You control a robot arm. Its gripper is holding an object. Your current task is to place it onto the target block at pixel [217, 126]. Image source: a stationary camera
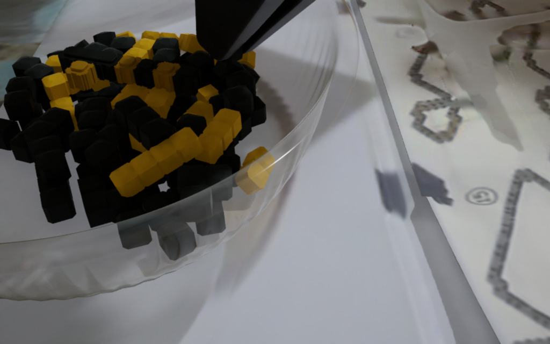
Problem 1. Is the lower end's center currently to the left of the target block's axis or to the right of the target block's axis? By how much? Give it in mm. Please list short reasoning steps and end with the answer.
Lower end at [225, 56], target block at [217, 126]
Gap along the axis ≈ 19.0 mm
Pushed straight on, it lands at [230, 106]
Its miss has a component of 15.9 px to the right
Scale that way ≈ 3.12 px/mm
Offset = 15.9 / 3.12 = 5.1 mm
Answer: right, 5.1 mm

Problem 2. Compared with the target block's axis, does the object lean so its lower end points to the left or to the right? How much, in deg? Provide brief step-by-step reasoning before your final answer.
Lower end at [225, 56]
10 mm back along its center line: [229, 25]
If it were straight, that would be at [222, 27]
The difference has a component of 6.6 px to the right
At about 3.36 px/mm, that's 6.6 / 3.36 = 2.0 mm
Its top leans asin(2.0 / 10) = 12° that way, so its lower end points to the left
Answer: left, 12°

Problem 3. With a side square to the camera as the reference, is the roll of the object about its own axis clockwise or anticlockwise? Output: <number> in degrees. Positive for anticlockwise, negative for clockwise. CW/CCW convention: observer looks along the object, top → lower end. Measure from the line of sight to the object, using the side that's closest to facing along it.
-33

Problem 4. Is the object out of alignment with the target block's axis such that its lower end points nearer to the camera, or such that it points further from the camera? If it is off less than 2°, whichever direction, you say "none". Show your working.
If it were straight, the object would be seen about 58° from end-on
It's seen about 69° from end-on
Its top leans 69 - 58 = 11° further from the camera, so its lower end points nearer to the camera
Answer: nearer

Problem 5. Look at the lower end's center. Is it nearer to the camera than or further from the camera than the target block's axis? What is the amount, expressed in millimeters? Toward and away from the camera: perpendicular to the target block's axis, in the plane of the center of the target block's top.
further, 9.7 mm

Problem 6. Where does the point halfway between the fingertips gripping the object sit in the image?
[222, 50]

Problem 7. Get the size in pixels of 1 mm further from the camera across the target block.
2.0

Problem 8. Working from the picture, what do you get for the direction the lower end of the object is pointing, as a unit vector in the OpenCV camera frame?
[-0.14, 0.85, 0.51]
